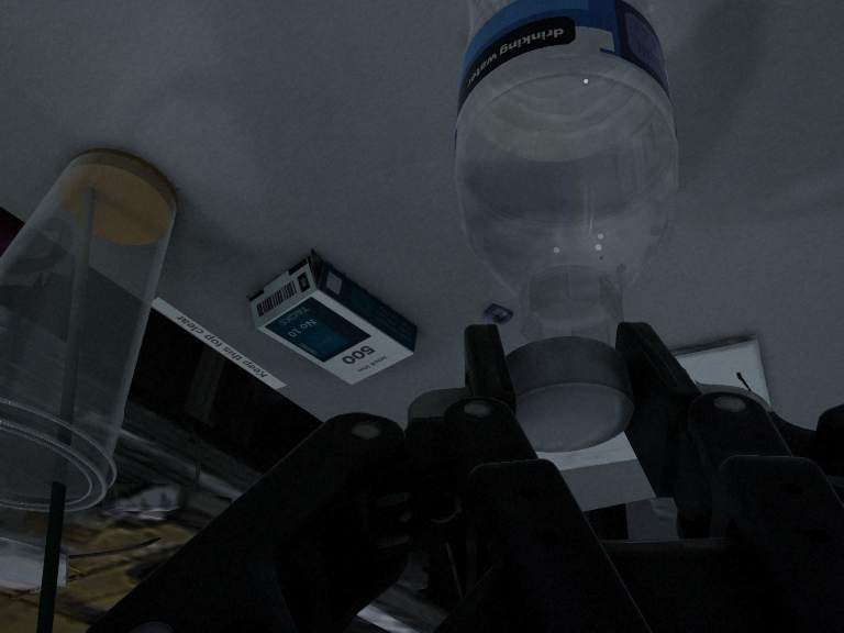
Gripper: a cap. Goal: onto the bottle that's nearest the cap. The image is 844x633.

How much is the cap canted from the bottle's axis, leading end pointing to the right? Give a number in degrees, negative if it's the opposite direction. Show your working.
Leading end at (557, 373)
10 mm back along its center line: (563, 413)
If it were straight, that would be at (558, 413)
The difference has a component of 4.9 px to the right
At about 4.8 px/mm, that's 4.9 / 4.8 = 1.0 mm
Its back end leans asin(1.0 / 10) = 6° that way, so its leading end points to the left
Answer: -6
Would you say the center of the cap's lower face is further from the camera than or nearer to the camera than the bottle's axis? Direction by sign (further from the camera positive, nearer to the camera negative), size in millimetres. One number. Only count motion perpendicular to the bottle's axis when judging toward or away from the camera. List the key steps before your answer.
Leading end at (557, 373), bottle at (571, 328)
Gap along the axis ≈ 15.6 mm
Pushed straight on, it lands at (556, 317)
Its miss has a component of 10.8 px nearer to the camera
Scale that way ≈ 2.6 px/mm
Offset = 10.8 / 2.6 = 4.2 mm
Answer: -4.2
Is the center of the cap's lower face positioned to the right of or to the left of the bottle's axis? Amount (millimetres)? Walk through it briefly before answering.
Leading end at (557, 373), bottle at (571, 328)
Gap along the axis ≈ 15.6 mm
Pushed straight on, it lands at (556, 317)
Its miss has a component of 14.6 px to the left
Scale that way ≈ 4.34 px/mm
Offset = 14.6 / 4.34 = 3.4 mm
Answer: 3.4 mm left
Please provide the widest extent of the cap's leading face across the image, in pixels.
136
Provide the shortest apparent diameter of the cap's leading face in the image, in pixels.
73
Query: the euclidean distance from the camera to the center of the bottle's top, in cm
18.3 cm
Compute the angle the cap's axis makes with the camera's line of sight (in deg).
57
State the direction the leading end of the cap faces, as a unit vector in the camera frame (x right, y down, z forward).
[-0.02, -0.79, 0.61]
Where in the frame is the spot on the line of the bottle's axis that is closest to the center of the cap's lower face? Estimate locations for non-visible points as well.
(573, 383)
